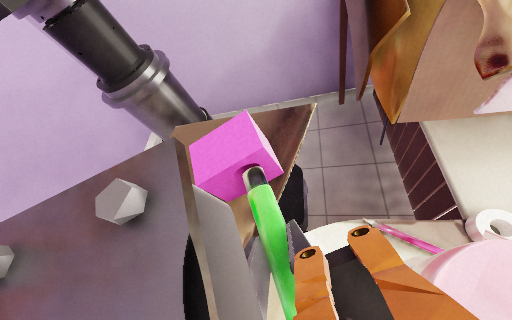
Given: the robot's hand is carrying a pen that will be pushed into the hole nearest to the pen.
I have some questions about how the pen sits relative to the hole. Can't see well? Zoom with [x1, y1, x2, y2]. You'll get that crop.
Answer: [200, 120, 330, 250]
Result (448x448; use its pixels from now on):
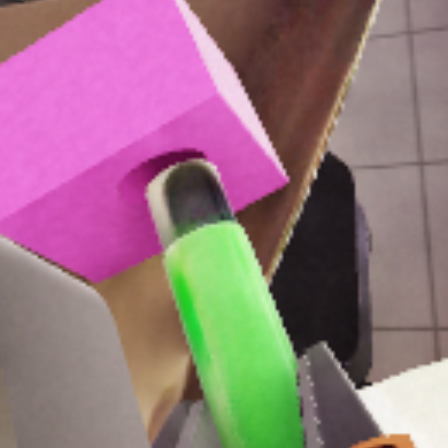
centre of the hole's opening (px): (162, 177)
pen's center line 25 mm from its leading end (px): (208, 260)
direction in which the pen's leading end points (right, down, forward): [-0.29, -0.75, 0.59]
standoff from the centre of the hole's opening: 0.7 mm
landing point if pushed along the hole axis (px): (177, 174)
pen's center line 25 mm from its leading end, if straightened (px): (211, 260)
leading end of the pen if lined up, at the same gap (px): (163, 179)
